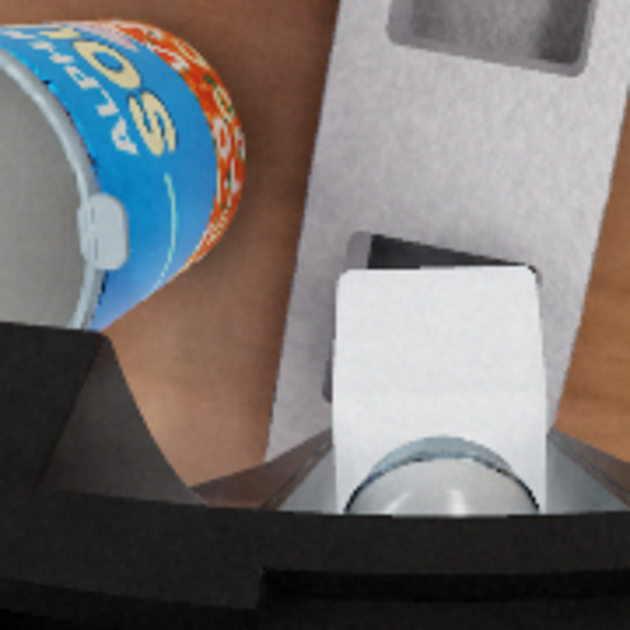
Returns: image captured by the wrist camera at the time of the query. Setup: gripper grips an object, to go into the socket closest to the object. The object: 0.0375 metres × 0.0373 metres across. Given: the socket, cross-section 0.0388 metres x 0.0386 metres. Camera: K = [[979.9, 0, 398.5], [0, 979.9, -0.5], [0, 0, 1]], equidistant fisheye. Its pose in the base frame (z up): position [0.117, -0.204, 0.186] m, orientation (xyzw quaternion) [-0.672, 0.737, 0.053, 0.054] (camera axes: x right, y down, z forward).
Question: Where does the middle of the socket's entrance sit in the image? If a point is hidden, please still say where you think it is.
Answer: (429, 339)
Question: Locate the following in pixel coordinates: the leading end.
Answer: (438, 355)
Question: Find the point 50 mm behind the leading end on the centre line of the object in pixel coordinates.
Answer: (441, 480)
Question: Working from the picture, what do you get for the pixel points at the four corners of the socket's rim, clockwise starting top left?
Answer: (350, 228), (545, 268), (504, 442), (320, 401)
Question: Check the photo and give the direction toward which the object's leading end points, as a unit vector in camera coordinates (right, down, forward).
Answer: [0.03, -0.03, 1.00]
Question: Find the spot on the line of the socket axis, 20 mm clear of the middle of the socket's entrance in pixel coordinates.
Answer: (415, 376)
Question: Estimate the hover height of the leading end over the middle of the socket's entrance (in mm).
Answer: 3.5 mm
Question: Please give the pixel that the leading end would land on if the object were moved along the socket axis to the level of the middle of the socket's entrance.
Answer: (440, 349)
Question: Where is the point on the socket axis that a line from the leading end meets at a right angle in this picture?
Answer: (426, 345)
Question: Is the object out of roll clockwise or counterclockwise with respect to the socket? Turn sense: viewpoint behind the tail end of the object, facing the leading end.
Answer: counterclockwise
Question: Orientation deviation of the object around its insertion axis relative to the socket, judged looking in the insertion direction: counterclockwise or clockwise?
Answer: counterclockwise
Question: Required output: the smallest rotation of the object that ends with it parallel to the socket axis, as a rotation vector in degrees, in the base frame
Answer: [-7, 2, 0]
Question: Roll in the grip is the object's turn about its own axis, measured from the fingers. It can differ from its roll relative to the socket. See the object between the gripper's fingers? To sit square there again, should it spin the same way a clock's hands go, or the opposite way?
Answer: It should spin the same way as a clock's hands, by 2°.
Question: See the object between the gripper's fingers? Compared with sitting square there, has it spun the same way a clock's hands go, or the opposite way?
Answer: It has spun the opposite way to a clock's hands, by 2°.
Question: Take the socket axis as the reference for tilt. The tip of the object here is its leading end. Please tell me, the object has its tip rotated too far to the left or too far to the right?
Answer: Too far to the left.
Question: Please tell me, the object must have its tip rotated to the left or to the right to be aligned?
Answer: To the right.
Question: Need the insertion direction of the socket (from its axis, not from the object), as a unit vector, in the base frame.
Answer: [0.00, 0.00, -1.00]
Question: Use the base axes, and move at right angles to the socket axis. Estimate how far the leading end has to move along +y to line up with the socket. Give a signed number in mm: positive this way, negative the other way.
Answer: +2.1
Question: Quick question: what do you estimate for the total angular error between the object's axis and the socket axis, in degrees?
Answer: 7 degrees
